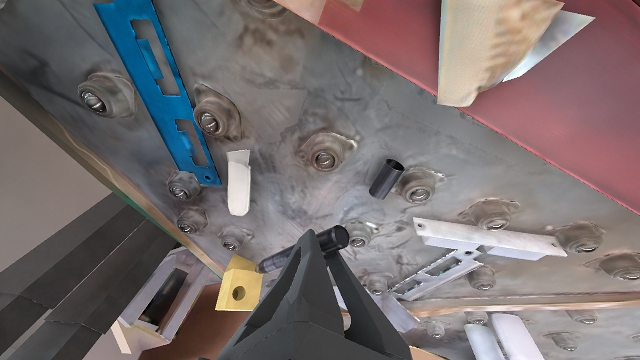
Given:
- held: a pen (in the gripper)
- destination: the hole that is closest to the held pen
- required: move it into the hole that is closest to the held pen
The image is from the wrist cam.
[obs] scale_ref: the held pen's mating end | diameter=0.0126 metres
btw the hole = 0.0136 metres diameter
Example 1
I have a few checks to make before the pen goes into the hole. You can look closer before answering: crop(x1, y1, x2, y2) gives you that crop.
crop(210, 230, 310, 330)
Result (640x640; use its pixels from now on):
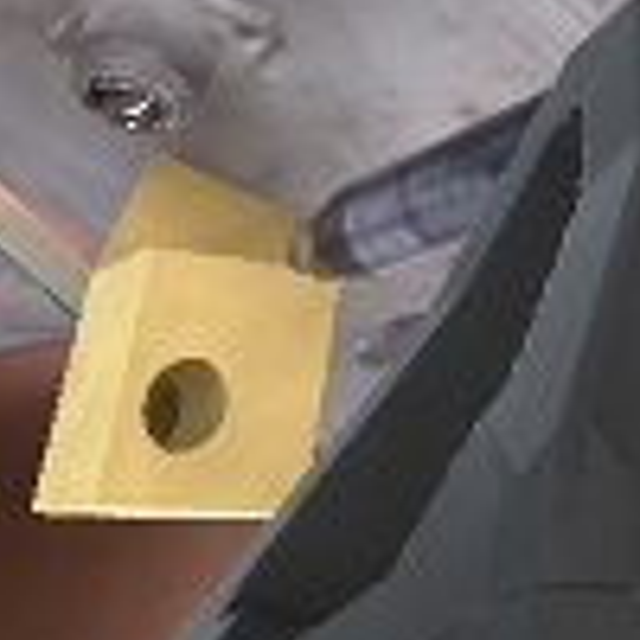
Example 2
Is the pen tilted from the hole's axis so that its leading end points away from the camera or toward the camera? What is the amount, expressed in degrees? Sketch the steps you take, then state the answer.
Leading end at (292, 260)
50 mm back along its center line: (424, 207)
If it were straight, that would be at (426, 207)
The difference has a component of 2.5 px toward the camera
At about 6.58 px/mm, that's 2.5 / 6.58 = 0.4 mm
Its back end leans asin(0.4 / 50) = 0° that way
Final answer: 0°
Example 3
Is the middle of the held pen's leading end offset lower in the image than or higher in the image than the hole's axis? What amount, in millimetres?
higher, 16.3 mm
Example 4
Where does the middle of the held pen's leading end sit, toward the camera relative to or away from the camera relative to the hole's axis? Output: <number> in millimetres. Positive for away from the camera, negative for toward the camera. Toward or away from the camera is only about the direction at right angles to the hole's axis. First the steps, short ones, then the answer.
Leading end at (292, 260), hole at (186, 404)
Gap along the axis ≈ 16.4 mm
Pushed straight in, it lands at (256, 273)
Its miss has a component of 90.1 px away from the camera
Scale that way ≈ 6.16 px/mm
Offset = 90.1 / 6.16 = 14.6 mm
Final answer: +14.6
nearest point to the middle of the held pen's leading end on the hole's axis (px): (220, 396)
